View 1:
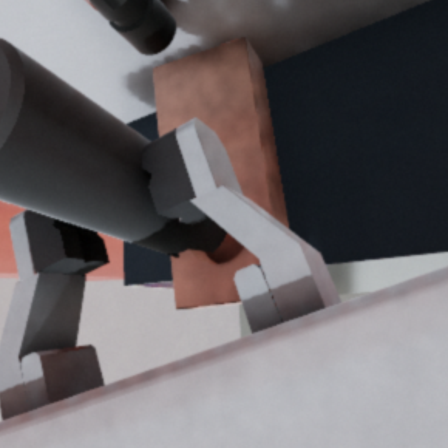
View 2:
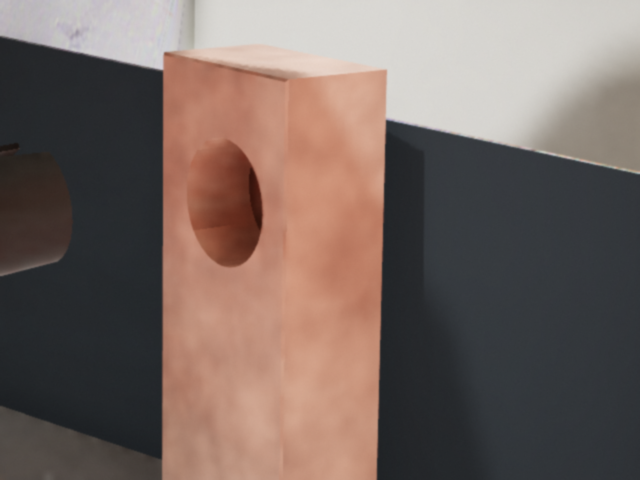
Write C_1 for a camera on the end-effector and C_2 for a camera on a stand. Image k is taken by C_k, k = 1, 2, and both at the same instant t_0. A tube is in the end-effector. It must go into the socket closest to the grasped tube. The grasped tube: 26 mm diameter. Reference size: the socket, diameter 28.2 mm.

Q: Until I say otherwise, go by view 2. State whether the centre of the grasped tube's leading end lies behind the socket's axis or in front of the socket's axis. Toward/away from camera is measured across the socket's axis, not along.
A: Behind
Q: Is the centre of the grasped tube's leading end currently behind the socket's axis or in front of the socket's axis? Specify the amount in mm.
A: Behind, 6.3 mm
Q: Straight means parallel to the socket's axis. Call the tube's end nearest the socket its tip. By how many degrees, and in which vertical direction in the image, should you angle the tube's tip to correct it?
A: 5° down
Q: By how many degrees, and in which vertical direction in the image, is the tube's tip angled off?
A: 5° up
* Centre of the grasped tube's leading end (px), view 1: (192, 220)
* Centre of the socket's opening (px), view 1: (215, 229)
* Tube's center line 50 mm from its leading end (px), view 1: (101, 174)
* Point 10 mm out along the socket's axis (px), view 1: (206, 225)
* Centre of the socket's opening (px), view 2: (223, 202)
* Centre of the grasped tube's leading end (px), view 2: (37, 201)
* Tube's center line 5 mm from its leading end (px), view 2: (16, 206)
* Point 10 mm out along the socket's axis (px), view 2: (185, 208)
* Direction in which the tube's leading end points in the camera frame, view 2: [0.77, -0.20, 0.60]
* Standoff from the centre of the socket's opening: 41.7 mm
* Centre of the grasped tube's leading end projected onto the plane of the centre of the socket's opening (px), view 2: (204, 180)
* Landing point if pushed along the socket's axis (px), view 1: (234, 235)
